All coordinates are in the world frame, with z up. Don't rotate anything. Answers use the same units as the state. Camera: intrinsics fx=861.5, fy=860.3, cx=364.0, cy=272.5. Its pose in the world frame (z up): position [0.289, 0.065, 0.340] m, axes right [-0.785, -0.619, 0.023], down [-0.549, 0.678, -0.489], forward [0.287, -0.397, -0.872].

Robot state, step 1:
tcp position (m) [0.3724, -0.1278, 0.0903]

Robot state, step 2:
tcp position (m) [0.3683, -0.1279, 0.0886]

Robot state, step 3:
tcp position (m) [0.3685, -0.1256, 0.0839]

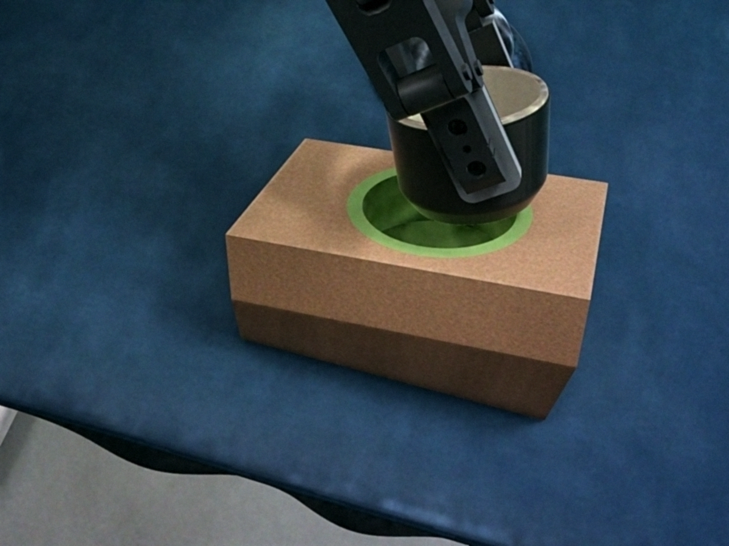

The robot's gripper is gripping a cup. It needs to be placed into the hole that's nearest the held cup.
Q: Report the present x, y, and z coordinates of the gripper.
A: [0.3685, -0.1256, 0.0839]
